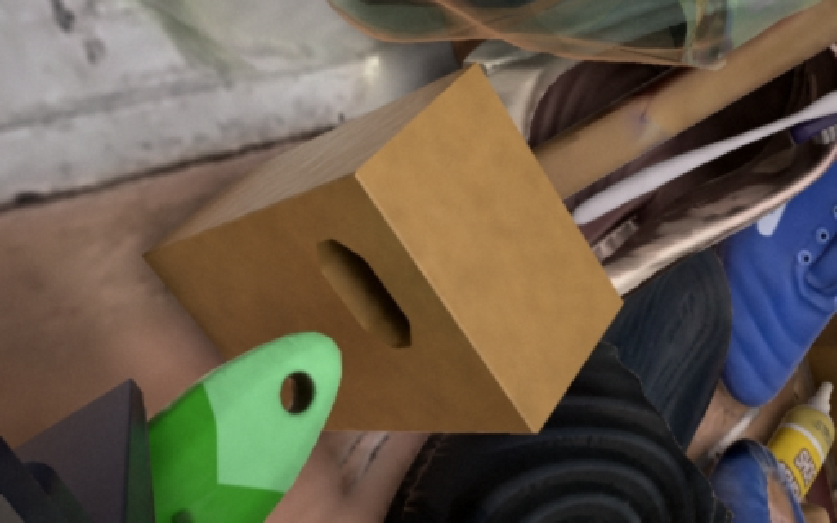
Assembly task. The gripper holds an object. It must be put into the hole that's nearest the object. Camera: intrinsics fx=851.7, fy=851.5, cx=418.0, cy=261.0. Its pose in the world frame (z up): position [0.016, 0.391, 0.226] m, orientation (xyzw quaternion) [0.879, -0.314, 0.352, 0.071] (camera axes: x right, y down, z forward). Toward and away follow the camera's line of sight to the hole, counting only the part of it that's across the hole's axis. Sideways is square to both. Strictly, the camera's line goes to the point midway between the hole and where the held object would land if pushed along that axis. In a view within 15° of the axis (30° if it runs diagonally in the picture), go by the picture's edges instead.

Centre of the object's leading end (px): [330, 344]
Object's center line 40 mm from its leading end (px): [194, 486]
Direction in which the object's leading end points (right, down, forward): [0.52, -0.55, 0.65]
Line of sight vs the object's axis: 57.4 degrees
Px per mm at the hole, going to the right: 4.7
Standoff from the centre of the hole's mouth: 14.1 mm
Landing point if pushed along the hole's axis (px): [371, 301]
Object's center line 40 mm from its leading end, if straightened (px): [191, 493]
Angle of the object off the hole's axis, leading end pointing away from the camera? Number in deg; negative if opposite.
5.6
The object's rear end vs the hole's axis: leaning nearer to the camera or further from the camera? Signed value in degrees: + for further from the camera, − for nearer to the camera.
-5.6
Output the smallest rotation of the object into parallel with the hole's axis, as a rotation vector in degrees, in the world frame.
[0, -5, 3]
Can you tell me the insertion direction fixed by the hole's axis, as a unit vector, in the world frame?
[1.00, 0.00, 0.00]
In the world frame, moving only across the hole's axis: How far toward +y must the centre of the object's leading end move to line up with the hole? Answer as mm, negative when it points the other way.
1.6
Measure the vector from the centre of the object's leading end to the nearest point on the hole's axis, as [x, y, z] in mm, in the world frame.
[0.0, 1.6, -1.0]
